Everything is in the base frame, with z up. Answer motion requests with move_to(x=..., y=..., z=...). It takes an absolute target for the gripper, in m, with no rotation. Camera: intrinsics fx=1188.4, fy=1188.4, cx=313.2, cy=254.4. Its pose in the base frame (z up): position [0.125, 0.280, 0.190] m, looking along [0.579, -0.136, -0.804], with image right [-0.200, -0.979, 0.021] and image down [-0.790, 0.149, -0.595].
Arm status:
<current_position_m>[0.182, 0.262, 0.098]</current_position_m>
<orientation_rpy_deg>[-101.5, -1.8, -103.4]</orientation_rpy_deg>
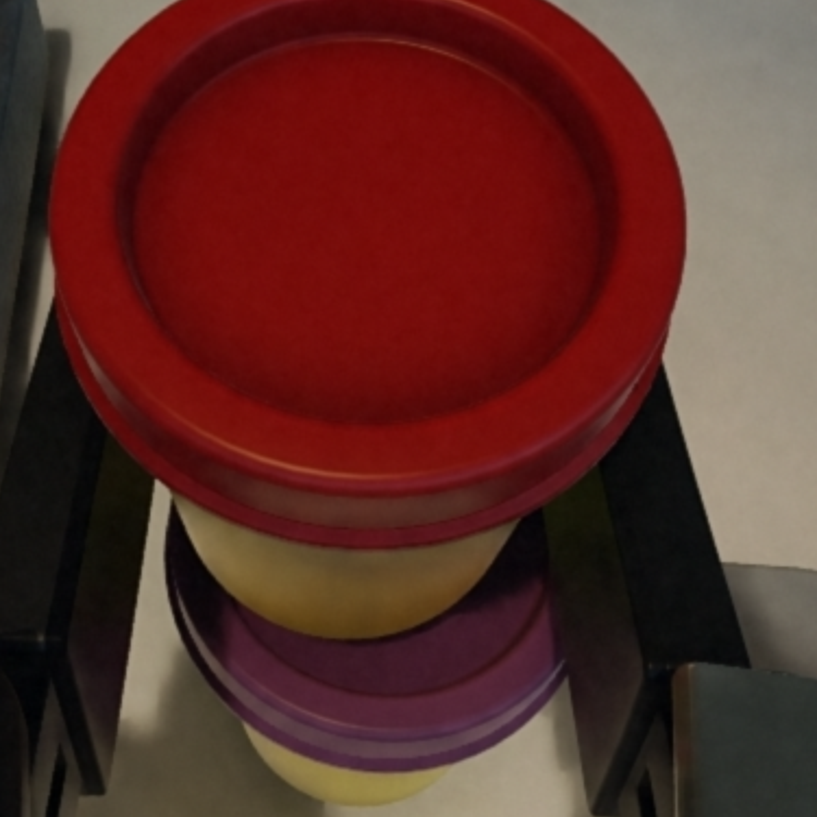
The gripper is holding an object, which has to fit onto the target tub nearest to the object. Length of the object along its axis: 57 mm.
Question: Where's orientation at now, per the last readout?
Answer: [-101.5, -1.8, -103.4]
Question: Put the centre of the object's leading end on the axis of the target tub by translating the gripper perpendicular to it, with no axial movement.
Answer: move_to(x=0.178, y=0.258, z=0.098)
